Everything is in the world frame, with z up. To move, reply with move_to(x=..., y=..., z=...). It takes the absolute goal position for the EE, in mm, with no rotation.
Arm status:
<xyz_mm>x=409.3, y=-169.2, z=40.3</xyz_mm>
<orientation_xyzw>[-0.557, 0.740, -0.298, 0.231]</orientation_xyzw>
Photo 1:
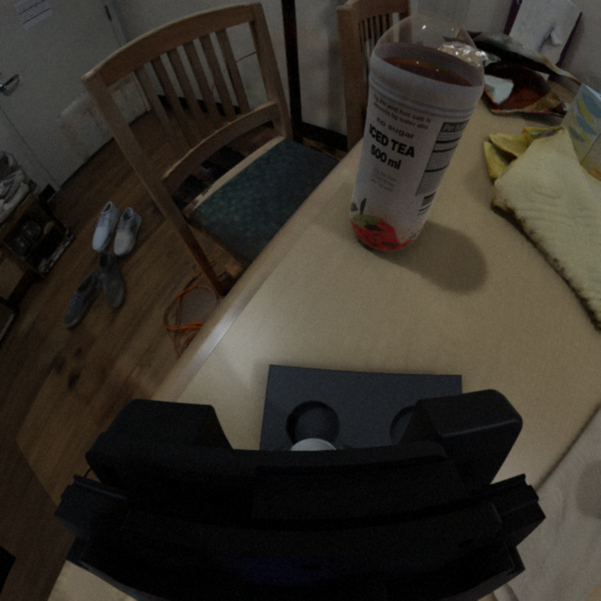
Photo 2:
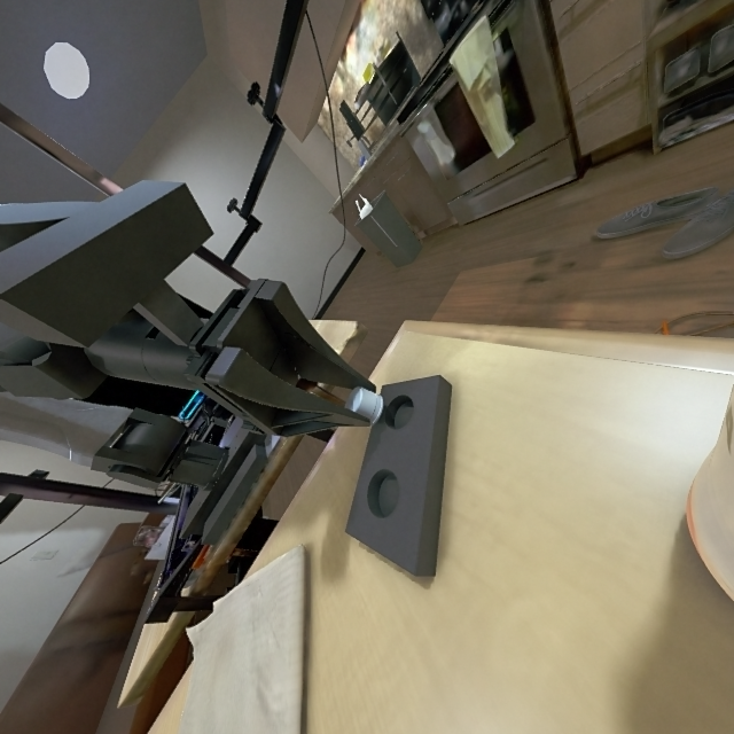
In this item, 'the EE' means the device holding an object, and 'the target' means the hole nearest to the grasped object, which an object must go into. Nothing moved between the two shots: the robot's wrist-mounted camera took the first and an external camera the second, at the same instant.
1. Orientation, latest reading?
[-0.557, 0.740, -0.298, 0.231]
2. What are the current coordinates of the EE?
x=409.3, y=-169.2, z=40.3
